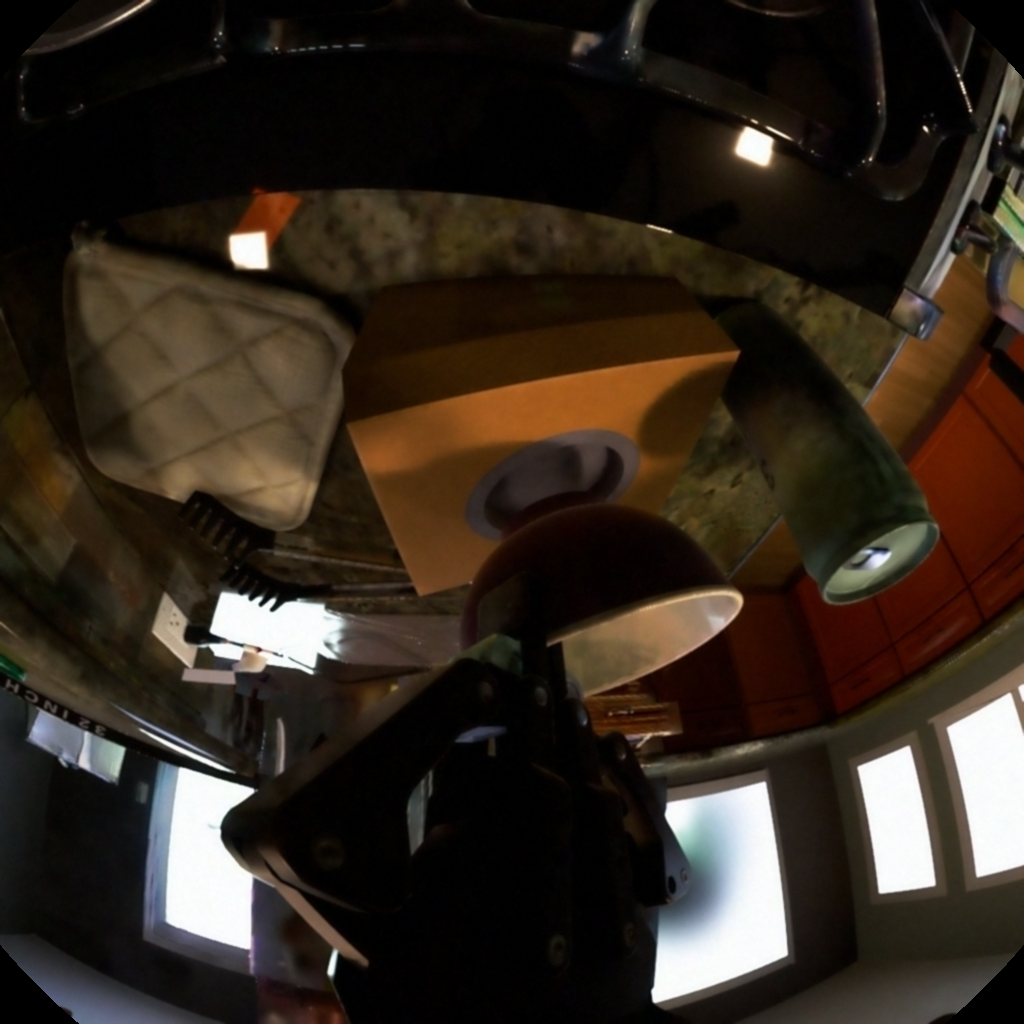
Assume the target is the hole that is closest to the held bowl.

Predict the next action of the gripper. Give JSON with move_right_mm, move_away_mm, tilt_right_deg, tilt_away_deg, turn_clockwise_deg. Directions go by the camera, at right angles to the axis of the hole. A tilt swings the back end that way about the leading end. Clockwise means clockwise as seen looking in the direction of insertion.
{"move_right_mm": 6.1, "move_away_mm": 4.2, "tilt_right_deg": 1, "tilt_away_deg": 4, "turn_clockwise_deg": 0}
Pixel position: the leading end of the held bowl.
[556, 528]
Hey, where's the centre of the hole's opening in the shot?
[555, 493]
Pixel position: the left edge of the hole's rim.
[487, 521]
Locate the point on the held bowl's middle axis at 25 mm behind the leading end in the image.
[574, 577]
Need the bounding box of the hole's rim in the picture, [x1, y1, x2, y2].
[483, 443, 624, 533]
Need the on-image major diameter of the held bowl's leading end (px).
117
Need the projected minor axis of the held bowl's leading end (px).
59
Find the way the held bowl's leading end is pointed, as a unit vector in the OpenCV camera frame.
[-0.26, -0.79, 0.55]
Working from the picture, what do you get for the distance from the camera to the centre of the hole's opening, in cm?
21.6 cm
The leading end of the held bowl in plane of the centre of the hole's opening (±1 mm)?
no
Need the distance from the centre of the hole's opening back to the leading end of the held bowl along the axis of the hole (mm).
19
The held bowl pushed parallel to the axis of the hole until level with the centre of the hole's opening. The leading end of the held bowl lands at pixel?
[542, 494]
